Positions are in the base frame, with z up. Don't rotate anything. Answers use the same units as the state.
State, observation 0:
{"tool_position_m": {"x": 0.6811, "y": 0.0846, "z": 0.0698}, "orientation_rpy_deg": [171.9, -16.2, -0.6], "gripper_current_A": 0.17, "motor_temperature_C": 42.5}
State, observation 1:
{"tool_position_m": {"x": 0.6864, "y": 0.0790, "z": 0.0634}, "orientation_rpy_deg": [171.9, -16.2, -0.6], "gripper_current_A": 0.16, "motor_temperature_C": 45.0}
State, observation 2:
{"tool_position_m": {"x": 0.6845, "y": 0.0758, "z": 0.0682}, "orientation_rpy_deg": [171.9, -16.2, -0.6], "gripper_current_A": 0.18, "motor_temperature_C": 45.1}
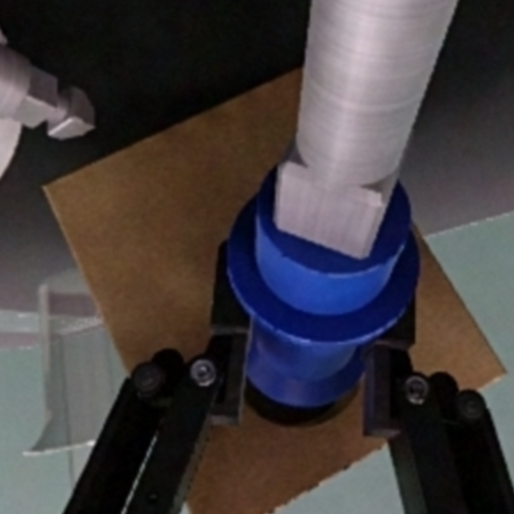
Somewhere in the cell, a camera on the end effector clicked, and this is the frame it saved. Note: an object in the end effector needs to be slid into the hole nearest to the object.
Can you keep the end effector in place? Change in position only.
{"x": 0.0000, "y": 0.0000, "z": 0.0000}
